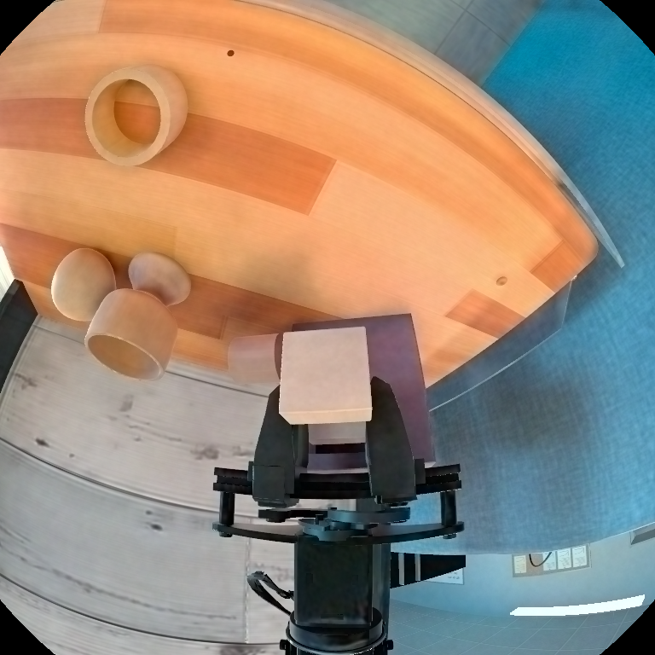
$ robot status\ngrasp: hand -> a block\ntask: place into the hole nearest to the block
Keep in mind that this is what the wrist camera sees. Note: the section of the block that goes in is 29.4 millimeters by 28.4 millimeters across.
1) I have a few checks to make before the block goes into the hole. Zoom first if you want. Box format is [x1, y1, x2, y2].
[240, 300, 450, 510]
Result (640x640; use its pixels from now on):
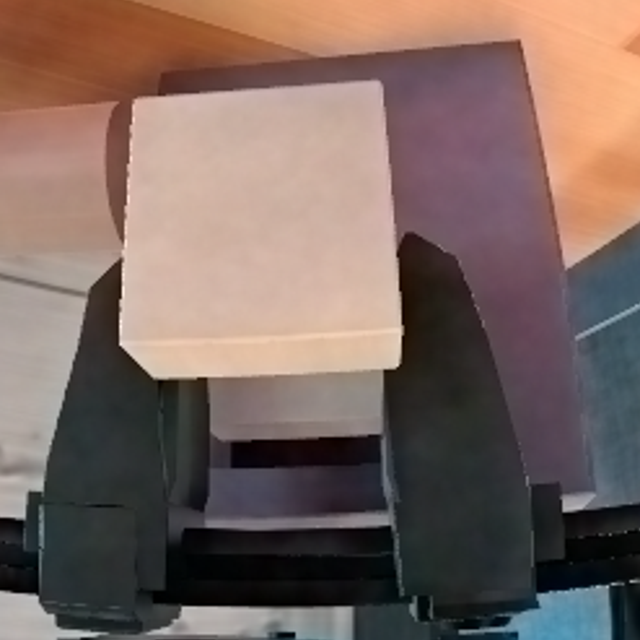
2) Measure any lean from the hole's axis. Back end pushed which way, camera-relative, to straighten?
Away from the camera.
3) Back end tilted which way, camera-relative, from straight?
Toward the camera.
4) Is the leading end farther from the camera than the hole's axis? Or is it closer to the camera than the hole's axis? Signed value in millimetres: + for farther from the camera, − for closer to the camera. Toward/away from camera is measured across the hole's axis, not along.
2.6
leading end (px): (304, 353)
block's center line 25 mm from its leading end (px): (289, 309)
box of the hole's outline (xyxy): [202, 295, 380, 469]
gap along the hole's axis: 3.6 mm
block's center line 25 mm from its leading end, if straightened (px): (283, 293)
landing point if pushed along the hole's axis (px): (306, 360)
